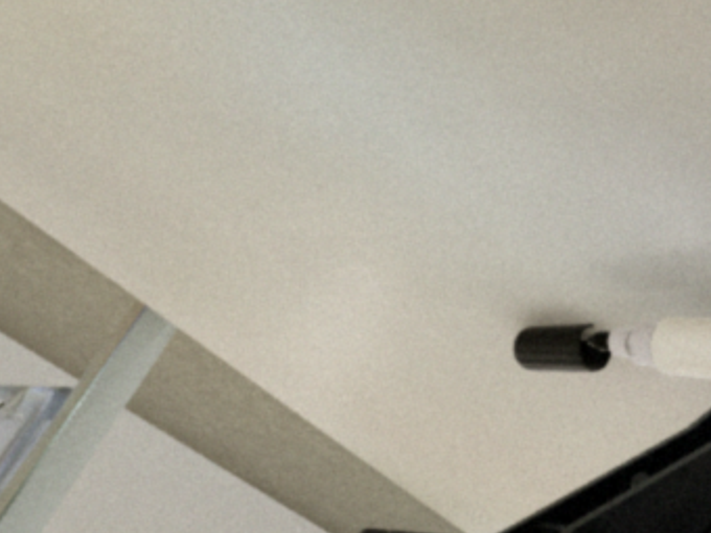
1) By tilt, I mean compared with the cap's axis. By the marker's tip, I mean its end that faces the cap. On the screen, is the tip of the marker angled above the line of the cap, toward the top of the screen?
Yes

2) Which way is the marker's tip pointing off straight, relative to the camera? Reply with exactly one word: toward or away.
toward

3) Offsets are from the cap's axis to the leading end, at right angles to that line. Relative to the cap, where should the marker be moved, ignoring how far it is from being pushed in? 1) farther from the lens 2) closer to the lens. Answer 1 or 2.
1

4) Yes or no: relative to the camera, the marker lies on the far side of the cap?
No

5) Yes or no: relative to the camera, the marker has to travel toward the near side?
No

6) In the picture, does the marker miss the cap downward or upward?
It misses upward in the picture.

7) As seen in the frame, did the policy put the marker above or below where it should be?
Above
